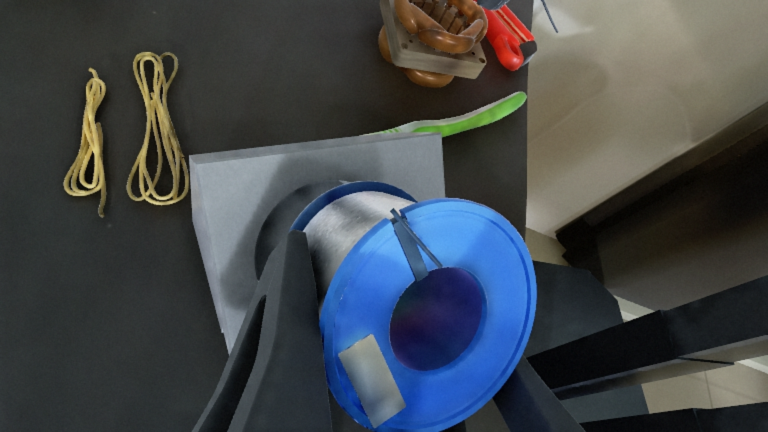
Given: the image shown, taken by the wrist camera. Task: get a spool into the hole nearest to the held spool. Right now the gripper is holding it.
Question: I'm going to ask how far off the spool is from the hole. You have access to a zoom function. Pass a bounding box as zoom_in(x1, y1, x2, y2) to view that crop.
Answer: zoom_in(240, 80, 550, 390)
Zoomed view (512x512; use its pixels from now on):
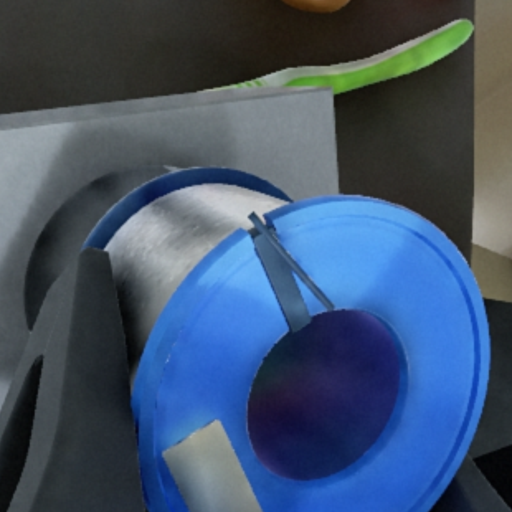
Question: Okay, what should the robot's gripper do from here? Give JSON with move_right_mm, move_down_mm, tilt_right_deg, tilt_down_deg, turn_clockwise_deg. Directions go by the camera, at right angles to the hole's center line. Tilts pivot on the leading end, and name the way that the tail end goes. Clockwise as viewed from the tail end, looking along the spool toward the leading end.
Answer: {"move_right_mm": -1.4, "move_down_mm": 3.0, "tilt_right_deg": 0, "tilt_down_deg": -1, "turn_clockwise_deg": 0}
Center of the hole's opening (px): (150, 287)
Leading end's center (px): (202, 304)
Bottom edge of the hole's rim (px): (152, 402)
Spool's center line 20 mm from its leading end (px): (254, 342)
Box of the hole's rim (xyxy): [23, 165, 259, 404]
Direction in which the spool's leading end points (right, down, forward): [-0.42, -0.18, 0.89]
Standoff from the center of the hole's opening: 24.0 mm
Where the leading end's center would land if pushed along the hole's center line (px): (156, 272)
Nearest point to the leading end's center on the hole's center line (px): (195, 322)
